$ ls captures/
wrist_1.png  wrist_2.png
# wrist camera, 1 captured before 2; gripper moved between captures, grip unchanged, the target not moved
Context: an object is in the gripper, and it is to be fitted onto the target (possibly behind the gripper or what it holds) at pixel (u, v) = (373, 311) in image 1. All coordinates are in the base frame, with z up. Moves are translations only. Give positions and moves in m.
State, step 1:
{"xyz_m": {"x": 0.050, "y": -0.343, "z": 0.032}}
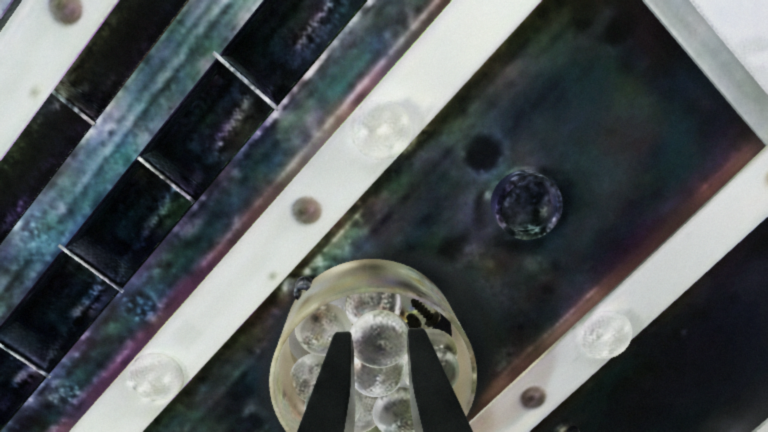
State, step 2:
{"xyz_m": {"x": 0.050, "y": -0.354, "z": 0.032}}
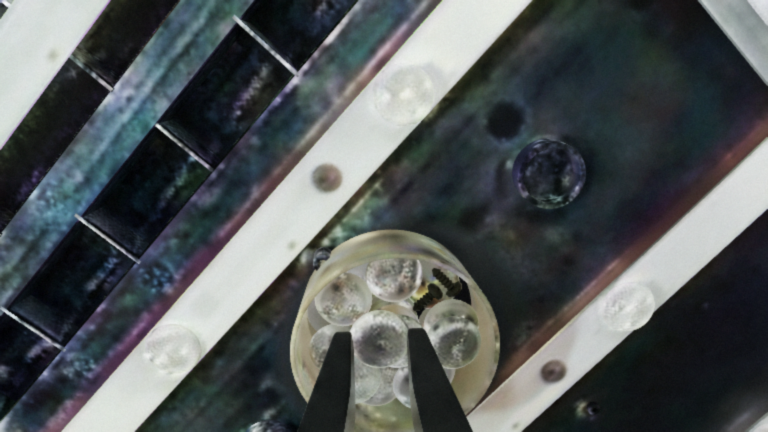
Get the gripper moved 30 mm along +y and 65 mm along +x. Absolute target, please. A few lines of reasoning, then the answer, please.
Now at {"x": 0.050, "y": -0.354, "z": 0.032}
Move by {"x": 0.065, "y": 0.030, "z": 0.000}
x: 0.050 + 0.065 = 0.115
y: -0.354 + 0.030 = -0.324
z: 0.032 + 0.000 = 0.032
=> {"x": 0.115, "y": -0.324, "z": 0.032}
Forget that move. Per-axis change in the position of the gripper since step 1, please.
{"x": 0.000, "y": -0.011, "z": 0.000}
